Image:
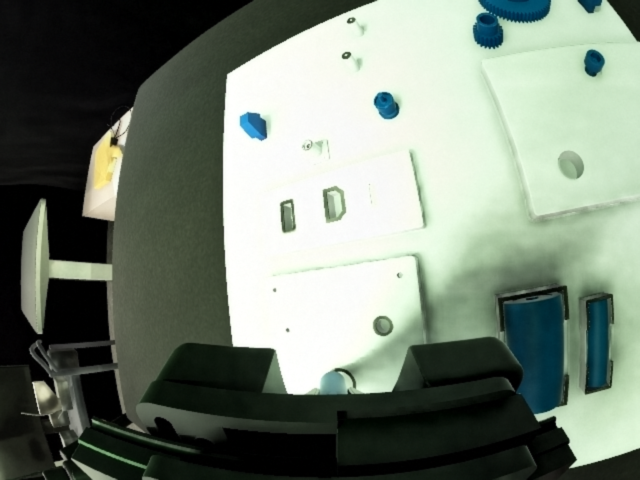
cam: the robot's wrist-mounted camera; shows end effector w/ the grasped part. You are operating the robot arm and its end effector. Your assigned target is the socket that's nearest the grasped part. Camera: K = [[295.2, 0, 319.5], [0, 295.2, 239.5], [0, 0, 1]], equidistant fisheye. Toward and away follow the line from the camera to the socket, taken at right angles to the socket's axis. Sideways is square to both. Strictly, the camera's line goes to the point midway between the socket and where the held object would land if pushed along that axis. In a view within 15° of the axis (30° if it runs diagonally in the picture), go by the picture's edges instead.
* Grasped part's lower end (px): (332, 383)
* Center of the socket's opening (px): (340, 383)
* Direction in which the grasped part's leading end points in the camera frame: [0.03, 0.20, 0.98]
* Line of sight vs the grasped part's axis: 16.3 degrees
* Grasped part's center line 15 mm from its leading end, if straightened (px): (321, 390)
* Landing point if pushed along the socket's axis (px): (337, 379)

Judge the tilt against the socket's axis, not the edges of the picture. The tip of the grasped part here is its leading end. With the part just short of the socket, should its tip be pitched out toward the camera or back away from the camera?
Out toward the camera
